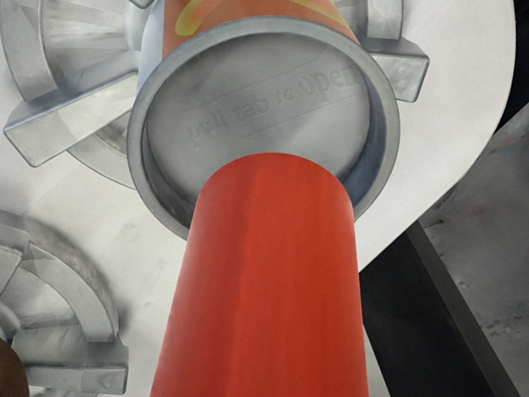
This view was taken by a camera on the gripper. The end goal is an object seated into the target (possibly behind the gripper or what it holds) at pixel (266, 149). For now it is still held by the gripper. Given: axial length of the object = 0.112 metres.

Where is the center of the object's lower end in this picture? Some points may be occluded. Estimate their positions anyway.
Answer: [274, 213]
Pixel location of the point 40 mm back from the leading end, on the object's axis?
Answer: [262, 362]
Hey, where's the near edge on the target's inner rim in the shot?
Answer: [237, 37]
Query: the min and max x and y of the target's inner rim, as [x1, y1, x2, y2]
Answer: [143, 33, 385, 245]
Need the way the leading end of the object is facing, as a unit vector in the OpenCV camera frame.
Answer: [0.06, -0.57, 0.82]
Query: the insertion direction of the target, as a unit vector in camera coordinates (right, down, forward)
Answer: [-0.14, -0.52, 0.84]
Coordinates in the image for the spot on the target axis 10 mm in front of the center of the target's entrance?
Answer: [272, 172]
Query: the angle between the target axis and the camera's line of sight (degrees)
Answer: 32°
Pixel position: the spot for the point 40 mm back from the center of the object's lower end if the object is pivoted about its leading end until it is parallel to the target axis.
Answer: [309, 353]
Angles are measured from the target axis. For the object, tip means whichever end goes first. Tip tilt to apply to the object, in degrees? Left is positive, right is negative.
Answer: +12°
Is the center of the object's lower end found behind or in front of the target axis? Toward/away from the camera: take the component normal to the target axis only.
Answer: Behind
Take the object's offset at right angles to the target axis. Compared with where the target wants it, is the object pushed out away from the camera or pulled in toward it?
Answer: Pushed out
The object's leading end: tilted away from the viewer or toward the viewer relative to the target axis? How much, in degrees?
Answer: 0°
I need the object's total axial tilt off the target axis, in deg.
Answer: 12°
